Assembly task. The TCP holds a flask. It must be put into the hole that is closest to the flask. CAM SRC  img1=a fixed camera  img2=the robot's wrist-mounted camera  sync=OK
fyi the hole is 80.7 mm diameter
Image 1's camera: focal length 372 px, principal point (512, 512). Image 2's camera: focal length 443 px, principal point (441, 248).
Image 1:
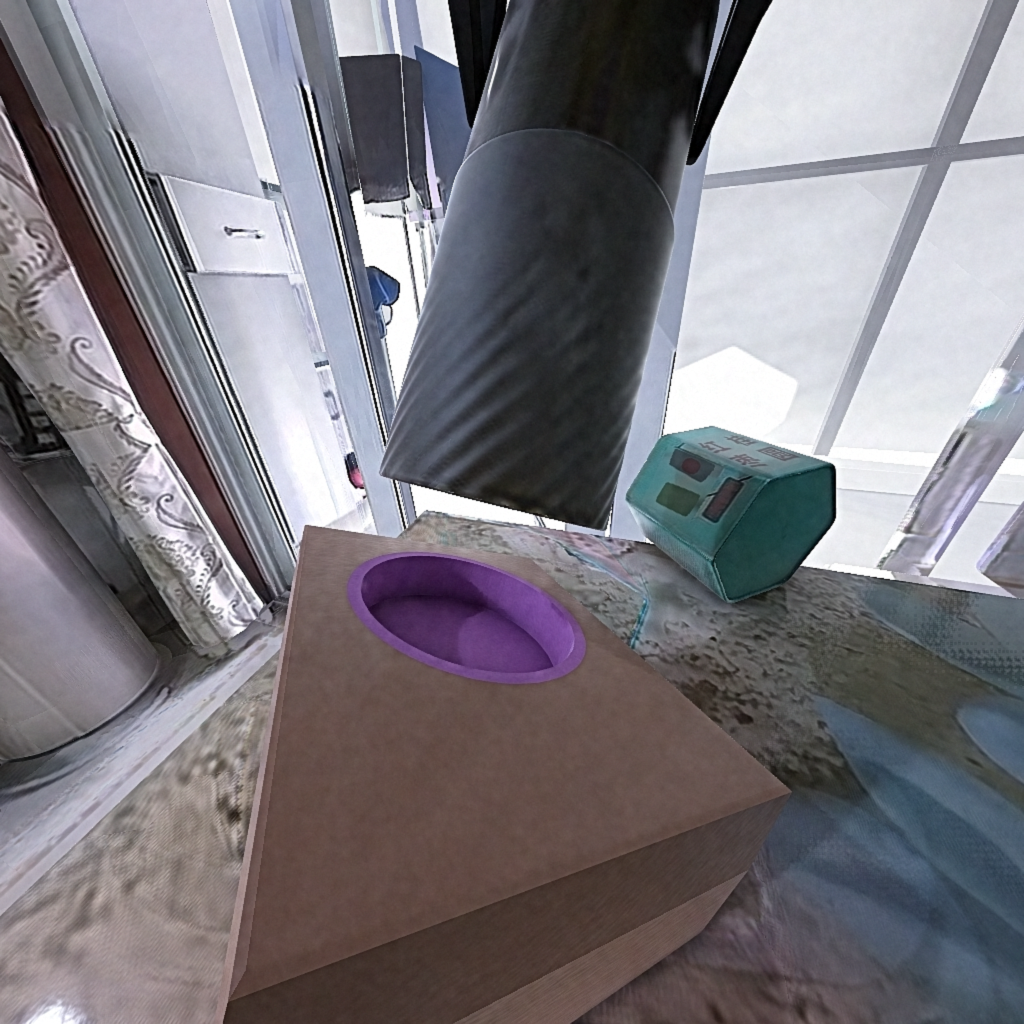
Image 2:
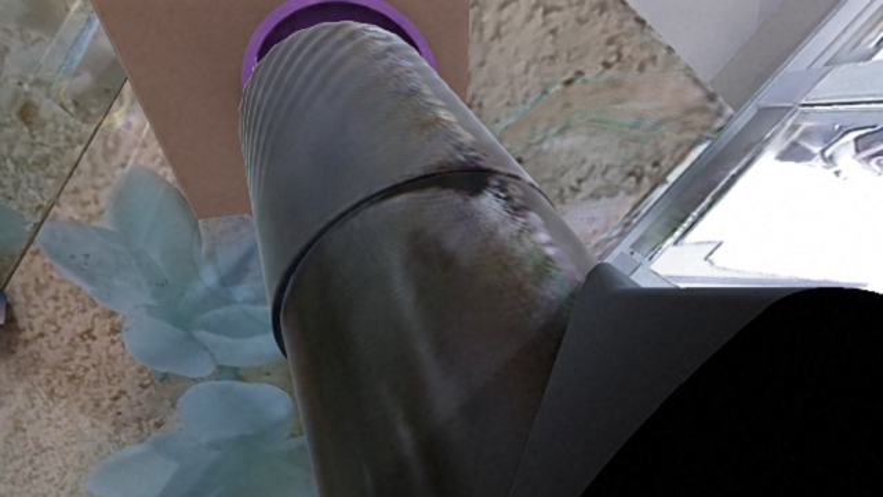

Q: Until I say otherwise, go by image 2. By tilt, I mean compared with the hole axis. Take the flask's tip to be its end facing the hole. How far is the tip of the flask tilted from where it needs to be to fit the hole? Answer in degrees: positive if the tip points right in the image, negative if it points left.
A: -10°

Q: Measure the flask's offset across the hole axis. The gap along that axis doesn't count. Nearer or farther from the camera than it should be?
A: nearer
